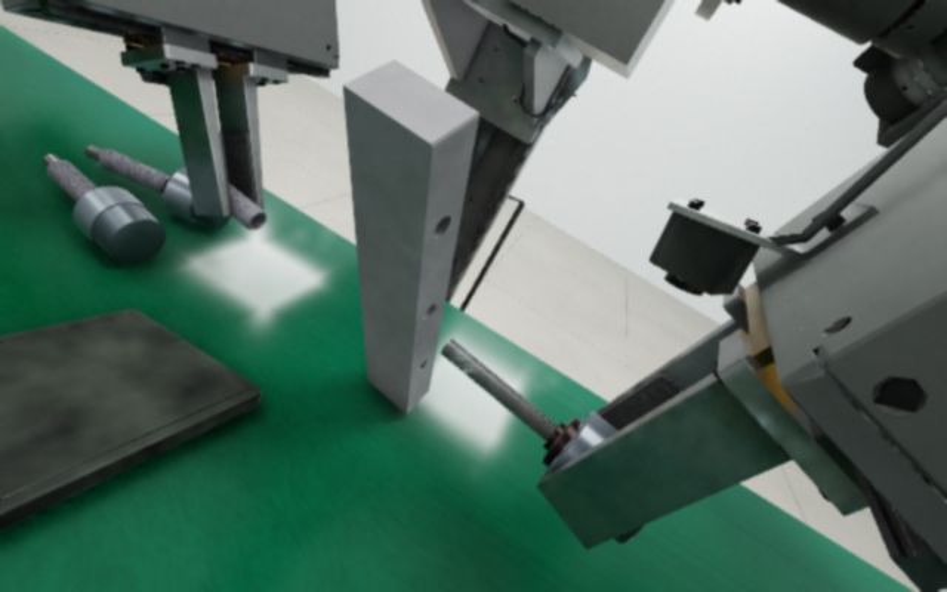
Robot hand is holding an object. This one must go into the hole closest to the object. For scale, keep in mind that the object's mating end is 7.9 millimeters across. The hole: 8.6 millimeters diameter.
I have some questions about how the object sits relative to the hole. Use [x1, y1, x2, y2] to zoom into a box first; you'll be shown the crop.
[390, 260, 540, 410]
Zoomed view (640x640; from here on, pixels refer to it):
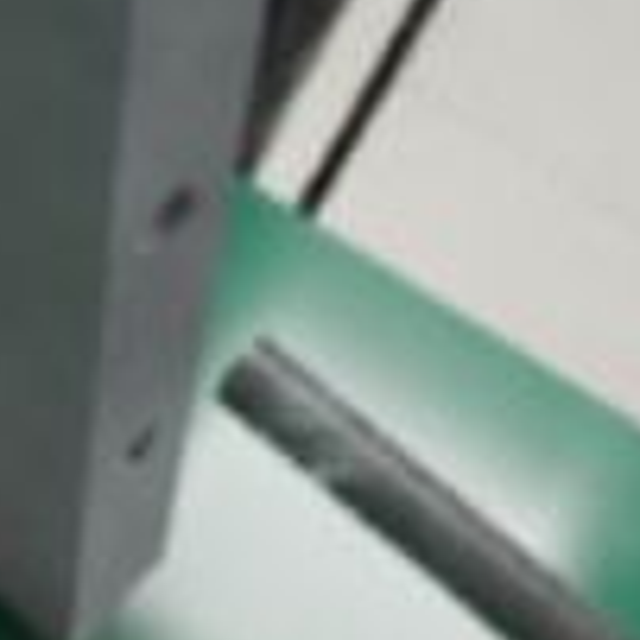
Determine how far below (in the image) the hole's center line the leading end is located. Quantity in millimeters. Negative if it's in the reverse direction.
6.9
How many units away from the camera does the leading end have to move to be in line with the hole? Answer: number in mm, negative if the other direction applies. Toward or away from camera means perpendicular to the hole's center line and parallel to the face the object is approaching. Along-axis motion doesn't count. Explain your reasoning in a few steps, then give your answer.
Leading end at [242, 368], hole at [170, 217]
Gap along the axis ≈ 15.0 mm
Pushed straight in, it lands at [123, 273]
Its miss has a component of 2.3 px toward the camera
Scale that way ≈ 3.15 px/mm
Offset = 2.3 / 3.15 = 0.7 mm
Answer: 0.7
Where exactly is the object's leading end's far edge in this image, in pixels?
[250, 374]
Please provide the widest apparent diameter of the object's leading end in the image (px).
86 px
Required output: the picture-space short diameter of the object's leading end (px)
21 px
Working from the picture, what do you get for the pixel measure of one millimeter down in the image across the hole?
10.4
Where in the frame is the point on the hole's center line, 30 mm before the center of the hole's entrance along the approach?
[413, 409]
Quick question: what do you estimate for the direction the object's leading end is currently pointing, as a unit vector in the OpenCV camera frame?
[-0.76, -0.59, 0.27]
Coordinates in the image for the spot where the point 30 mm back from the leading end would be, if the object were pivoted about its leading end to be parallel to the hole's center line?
[495, 572]
